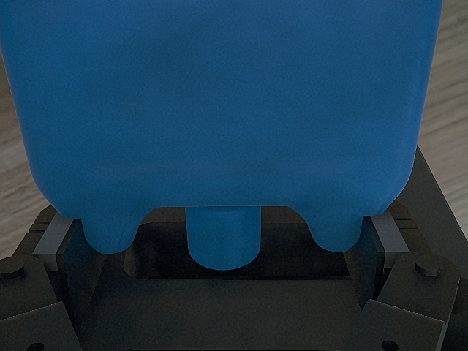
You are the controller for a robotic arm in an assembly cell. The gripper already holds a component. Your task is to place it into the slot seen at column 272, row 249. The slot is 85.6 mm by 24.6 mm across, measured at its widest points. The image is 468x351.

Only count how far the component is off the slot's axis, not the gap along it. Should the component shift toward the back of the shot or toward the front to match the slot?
Toward the back
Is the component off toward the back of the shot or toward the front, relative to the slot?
Toward the front
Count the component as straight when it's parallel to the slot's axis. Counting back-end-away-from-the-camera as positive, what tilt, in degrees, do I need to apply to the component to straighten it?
-3 degrees
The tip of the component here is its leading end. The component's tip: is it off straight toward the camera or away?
Toward, by 3°.
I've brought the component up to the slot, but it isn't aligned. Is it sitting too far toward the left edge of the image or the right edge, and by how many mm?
The left edge, 13.5 mm
